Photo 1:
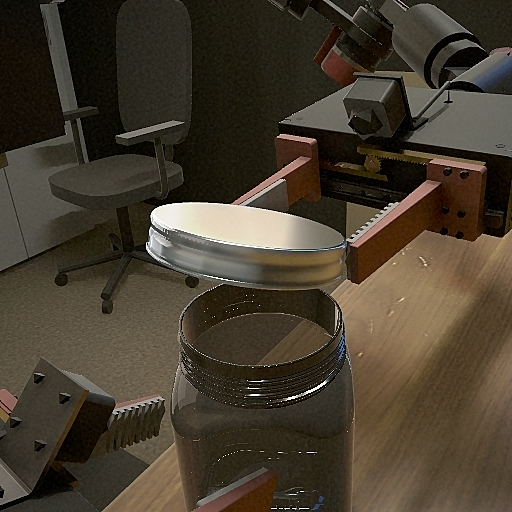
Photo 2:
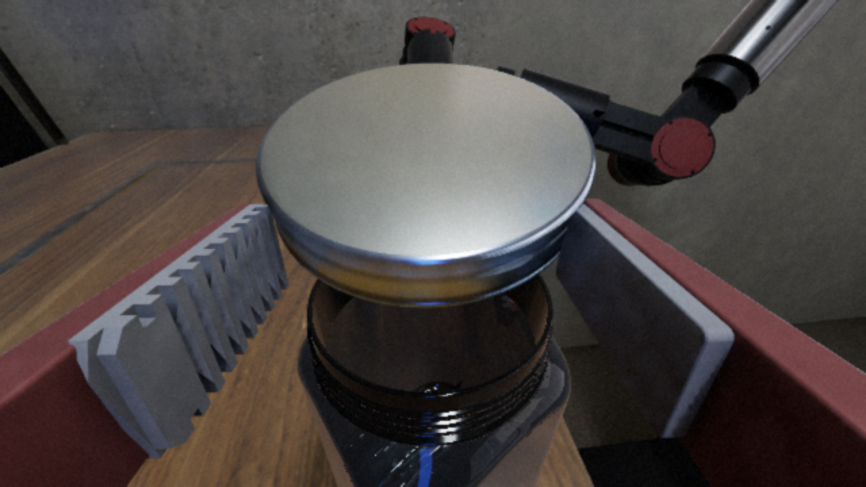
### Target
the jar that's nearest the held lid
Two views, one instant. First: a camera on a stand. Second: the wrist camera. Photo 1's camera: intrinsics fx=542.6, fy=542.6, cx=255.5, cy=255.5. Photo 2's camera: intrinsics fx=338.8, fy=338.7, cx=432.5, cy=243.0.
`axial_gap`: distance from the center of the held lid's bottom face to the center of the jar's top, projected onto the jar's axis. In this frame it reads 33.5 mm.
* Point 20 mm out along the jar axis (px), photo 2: [429, 234]
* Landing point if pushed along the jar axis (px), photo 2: [430, 272]
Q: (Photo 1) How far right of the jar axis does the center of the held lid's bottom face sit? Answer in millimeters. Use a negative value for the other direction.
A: -5.3
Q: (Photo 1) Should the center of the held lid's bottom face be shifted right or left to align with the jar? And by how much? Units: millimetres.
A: 5.3 mm right
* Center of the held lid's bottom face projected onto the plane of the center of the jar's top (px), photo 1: [249, 323]
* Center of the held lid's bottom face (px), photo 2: [429, 180]
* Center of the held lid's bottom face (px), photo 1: [244, 258]
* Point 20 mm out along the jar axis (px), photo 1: [257, 278]
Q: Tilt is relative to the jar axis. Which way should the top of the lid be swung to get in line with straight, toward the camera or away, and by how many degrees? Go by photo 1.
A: Toward the camera, 11.5°
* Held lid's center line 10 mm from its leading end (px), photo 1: [247, 235]
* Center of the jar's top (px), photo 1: [260, 315]
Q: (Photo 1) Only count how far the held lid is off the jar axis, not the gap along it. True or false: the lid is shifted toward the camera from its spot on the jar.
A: True
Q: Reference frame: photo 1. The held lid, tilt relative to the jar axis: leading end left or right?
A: Left
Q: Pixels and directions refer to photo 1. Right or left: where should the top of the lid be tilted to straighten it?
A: left
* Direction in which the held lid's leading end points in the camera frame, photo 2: [0.02, 0.64, 0.77]
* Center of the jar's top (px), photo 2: [430, 287]
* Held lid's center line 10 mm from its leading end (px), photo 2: [428, 151]
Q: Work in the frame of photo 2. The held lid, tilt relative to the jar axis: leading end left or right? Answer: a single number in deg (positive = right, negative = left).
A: +1.0
